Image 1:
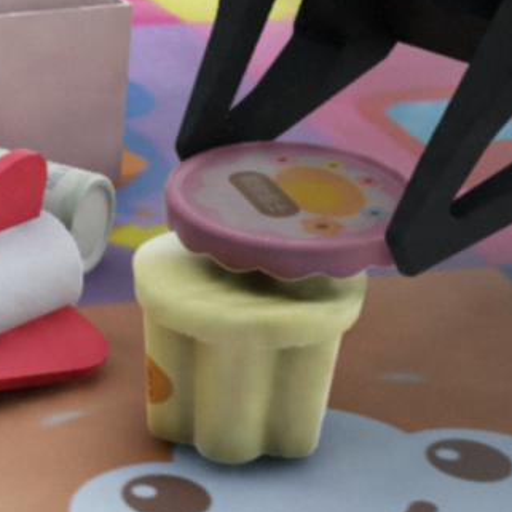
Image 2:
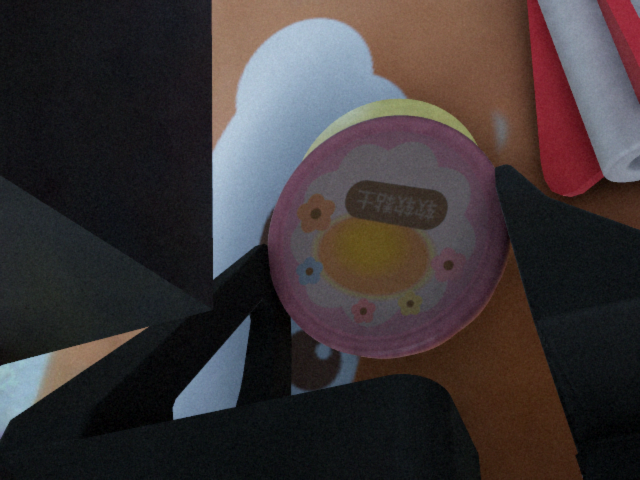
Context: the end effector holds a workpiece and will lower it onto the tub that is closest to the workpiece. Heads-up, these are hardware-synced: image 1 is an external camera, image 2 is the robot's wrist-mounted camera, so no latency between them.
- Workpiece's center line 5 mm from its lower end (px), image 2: (382, 233)
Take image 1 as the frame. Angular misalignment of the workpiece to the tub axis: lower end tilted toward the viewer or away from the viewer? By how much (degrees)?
Away, 3°
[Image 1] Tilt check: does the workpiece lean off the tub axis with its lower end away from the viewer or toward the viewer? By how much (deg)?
Away, 3°
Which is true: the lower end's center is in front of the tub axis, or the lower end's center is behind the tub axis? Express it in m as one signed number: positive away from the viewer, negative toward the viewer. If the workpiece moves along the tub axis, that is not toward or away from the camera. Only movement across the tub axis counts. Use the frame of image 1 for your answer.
0.0122
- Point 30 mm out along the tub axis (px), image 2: (341, 149)
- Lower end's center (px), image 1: (292, 225)
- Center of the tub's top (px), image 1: (250, 269)
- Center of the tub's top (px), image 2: (383, 192)
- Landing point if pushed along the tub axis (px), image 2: (397, 246)
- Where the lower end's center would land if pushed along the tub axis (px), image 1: (289, 252)
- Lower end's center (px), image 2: (389, 239)
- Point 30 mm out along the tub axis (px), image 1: (261, 141)
